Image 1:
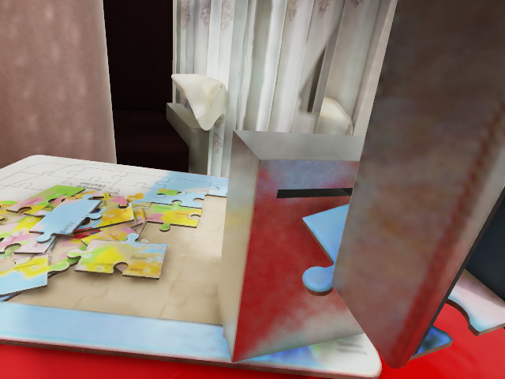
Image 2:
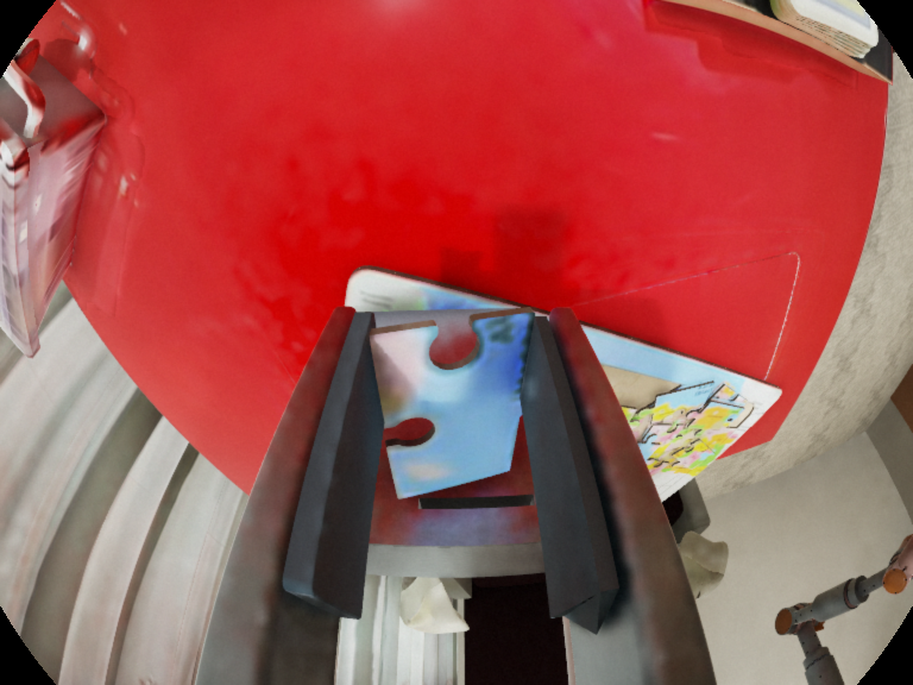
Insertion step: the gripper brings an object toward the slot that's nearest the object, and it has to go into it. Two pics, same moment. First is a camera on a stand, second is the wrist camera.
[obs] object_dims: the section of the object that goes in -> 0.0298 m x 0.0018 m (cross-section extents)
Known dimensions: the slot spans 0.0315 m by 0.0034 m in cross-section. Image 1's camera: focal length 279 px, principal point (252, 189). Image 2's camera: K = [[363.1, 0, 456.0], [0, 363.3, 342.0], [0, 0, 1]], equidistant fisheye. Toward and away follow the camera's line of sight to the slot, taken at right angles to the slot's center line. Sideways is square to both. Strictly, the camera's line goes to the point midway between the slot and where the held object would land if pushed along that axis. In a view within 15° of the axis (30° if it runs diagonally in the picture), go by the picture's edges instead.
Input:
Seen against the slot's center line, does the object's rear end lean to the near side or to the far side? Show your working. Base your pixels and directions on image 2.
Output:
Leading end at (453, 484)
50 mm back along its center line: (458, 319)
If it were straight, that would be at (441, 331)
The difference has a component of 11.8 px to the far side
At about 3.85 px/mm, that's 11.8 / 3.85 = 3.1 mm
Its rear end leans asin(3.1 / 50) = 4° that way, so its leading end points to the near side
So: far side
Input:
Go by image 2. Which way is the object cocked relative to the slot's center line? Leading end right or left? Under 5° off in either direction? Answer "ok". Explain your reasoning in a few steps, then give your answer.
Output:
Leading end at (453, 484)
50 mm back along its center line: (458, 319)
If it were straight, that would be at (441, 331)
The difference has a component of 16.7 px right
At about 6.34 px/mm, that's 16.7 / 6.34 = 2.6 mm
Its rear end leans asin(2.6 / 50) = 3° that way, so its leading end points left
So: ok
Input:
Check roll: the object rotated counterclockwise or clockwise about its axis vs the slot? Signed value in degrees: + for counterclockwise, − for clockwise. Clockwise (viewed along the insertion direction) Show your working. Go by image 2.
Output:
Across its leading end, its midline runs from (397, 496) to (505, 471)
Matched to the slot, that would run from (396, 483) to (509, 484)
So it's rolled about 16° counterclockwise
So: 16
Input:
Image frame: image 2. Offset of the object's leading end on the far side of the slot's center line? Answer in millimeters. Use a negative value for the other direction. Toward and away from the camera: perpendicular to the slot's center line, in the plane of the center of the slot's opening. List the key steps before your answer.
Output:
Image 2: leading end at (453, 484), slot at (476, 502)
Image 1: leading end at (340, 206), slot at (316, 192)
Let g be the gap along the axis, d the offset away from image 2's camera, and s the offset to the right in image 2
s ≈ -6.1 mm
In image 2 it looks 4.5 mm out along the axis: 0.42 g + 0.91 d + 0.07 s = 4.5
In image 1 it looks 9.4 mm out along the axis: 0.65 g + 0.46 d - 0.6 s = 9.4
Solving: g = 7.4 mm, d = 2.0 mm
So: 2.0
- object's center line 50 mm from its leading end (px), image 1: (461, 339)
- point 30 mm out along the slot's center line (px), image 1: (369, 241)
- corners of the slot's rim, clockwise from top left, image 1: (277, 189), (353, 187), (351, 195), (276, 198)
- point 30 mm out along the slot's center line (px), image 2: (479, 442)
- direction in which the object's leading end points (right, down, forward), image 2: [-0.02, 0.80, 0.60]
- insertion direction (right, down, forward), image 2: [0.03, 0.76, 0.64]
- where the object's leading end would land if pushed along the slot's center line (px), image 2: (454, 496)
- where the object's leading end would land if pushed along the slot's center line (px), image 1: (329, 197)
